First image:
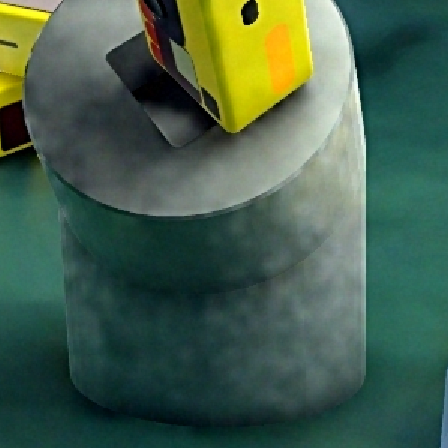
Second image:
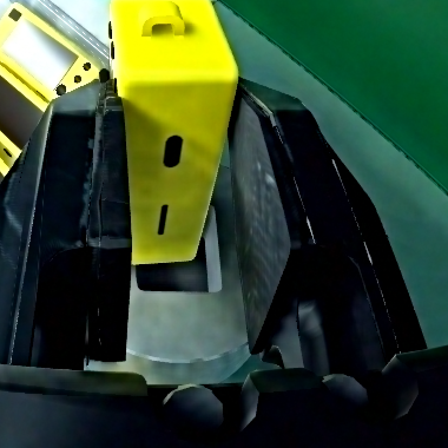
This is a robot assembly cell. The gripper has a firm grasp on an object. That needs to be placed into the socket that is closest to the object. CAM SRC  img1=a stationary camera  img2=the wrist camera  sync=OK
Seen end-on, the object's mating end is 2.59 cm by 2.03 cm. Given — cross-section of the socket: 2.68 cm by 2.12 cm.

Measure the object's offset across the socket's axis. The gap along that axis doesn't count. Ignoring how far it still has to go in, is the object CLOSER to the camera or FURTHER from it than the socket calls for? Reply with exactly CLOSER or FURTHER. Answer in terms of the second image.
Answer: FURTHER

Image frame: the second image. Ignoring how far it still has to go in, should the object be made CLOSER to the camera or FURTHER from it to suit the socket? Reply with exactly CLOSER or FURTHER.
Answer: CLOSER

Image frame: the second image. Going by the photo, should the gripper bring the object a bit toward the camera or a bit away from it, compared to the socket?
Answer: A bit toward the camera, 4.0 mm.

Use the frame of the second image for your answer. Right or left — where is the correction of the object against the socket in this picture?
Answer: Right

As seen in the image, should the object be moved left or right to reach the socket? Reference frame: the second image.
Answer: Right

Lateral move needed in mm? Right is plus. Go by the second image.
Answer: 8.2 mm

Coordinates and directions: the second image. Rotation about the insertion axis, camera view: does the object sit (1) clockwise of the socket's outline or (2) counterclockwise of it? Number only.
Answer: 2

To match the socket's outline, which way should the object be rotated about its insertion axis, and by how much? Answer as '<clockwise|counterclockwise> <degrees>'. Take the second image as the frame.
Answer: clockwise 6

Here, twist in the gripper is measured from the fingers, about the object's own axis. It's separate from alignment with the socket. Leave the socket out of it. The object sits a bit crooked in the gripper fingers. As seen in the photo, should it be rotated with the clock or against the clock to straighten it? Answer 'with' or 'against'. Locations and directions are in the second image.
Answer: with
